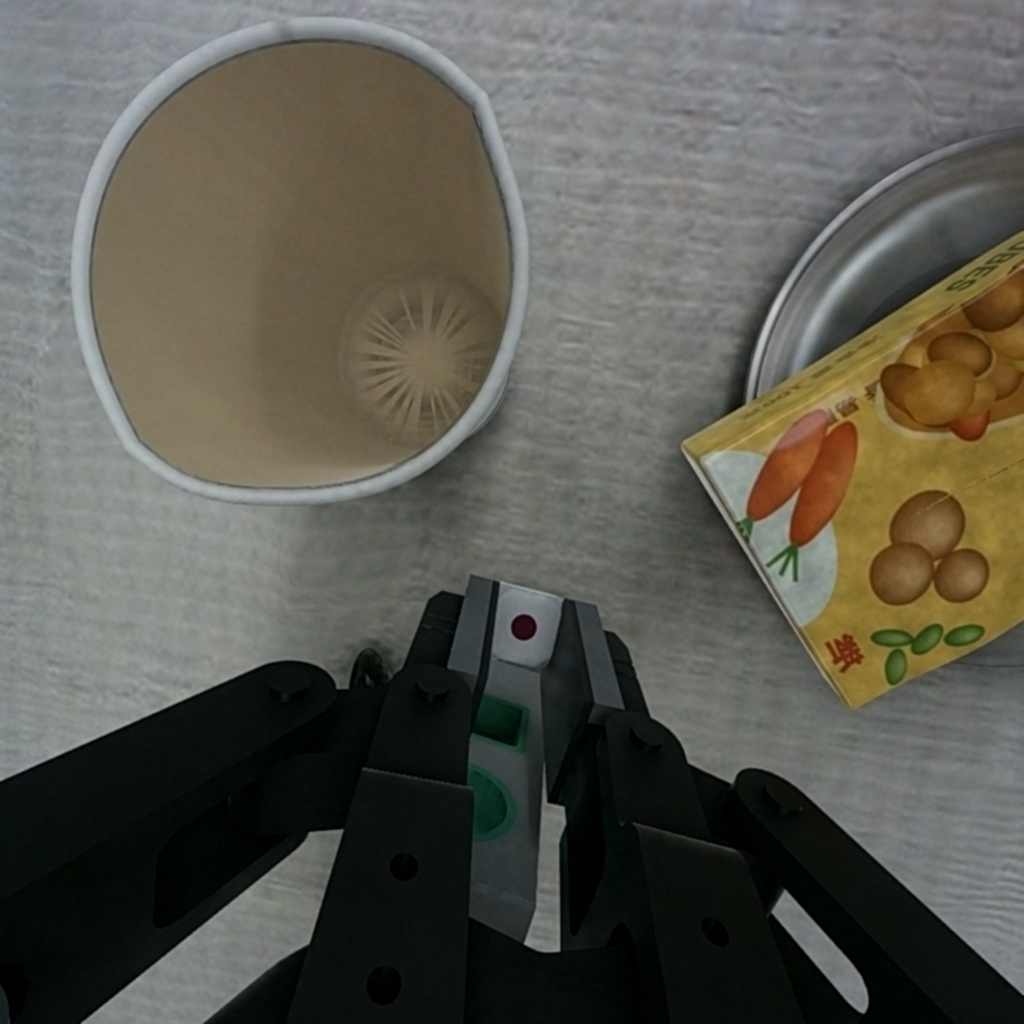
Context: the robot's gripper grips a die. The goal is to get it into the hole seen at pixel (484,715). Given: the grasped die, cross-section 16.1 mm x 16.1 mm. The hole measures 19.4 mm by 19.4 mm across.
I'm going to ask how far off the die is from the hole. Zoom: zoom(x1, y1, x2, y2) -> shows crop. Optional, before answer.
zoom(250, 510, 620, 880)
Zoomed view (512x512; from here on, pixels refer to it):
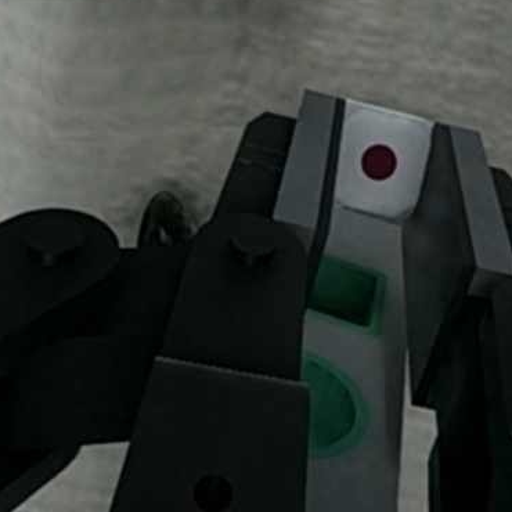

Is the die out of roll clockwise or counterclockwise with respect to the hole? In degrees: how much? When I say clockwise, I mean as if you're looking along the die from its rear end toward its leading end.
counterclockwise, 8°

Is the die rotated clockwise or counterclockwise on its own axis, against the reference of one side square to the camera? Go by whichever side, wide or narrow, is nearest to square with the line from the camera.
counterclockwise

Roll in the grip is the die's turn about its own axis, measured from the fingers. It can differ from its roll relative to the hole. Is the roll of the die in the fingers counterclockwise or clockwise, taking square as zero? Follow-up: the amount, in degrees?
counterclockwise, 1°

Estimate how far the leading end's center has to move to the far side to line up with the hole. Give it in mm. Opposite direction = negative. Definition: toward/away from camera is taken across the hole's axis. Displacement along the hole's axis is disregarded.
11.7

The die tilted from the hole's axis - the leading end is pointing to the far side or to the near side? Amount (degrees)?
near side, 13°

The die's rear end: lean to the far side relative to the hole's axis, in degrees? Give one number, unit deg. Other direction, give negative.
13
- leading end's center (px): (361,203)
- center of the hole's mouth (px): (324,284)
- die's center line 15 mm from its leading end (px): (383,115)
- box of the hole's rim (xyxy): [263, 245, 377, 329]
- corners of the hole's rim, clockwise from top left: (285,245), (377,276), (369,329), (263,293)
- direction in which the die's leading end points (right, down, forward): [-0.25, 0.96, -0.10]
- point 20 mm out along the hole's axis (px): (354,186)
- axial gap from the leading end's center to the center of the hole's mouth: 22.0 mm
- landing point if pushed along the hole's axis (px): (324,320)
